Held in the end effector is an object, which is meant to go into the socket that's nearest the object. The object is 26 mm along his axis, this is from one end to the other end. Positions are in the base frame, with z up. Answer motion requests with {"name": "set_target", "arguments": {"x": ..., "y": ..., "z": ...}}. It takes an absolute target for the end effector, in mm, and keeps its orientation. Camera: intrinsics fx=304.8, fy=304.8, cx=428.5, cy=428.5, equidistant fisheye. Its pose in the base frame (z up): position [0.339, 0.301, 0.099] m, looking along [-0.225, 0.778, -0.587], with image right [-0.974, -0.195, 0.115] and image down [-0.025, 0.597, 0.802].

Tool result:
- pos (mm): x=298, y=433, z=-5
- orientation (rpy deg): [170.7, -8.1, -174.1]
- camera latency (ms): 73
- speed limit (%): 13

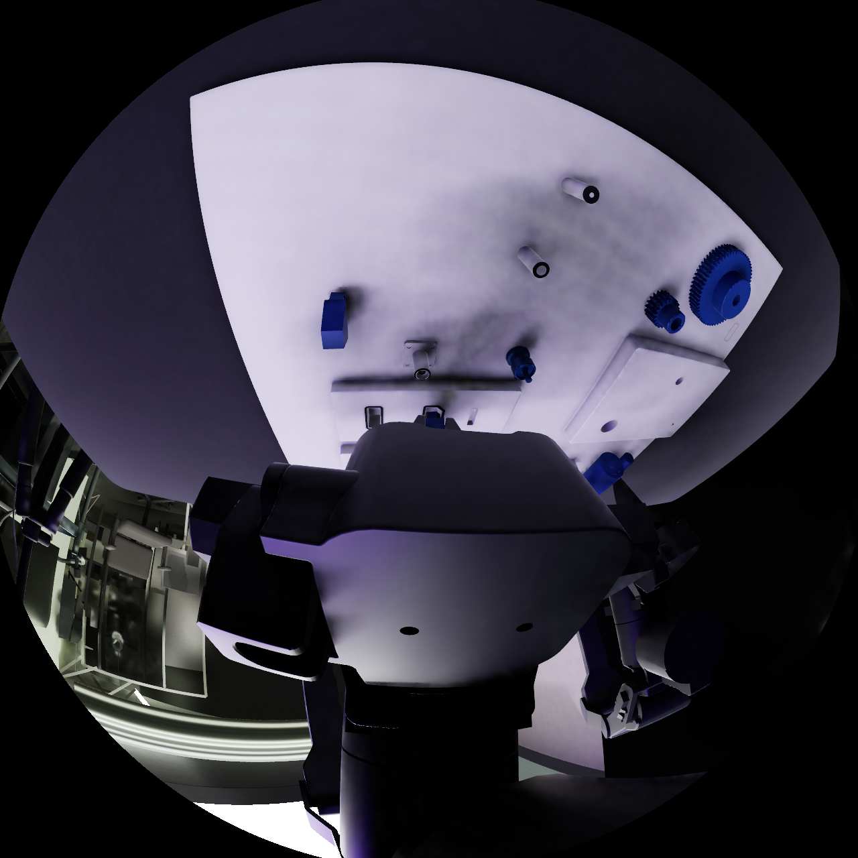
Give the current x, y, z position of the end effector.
x=298, y=433, z=-5
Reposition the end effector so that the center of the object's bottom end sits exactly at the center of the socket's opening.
{"name": "set_target", "arguments": {"x": 298, "y": 433, "z": -10}}
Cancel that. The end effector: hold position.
{"name": "set_target", "arguments": {"x": 298, "y": 433, "z": -5}}
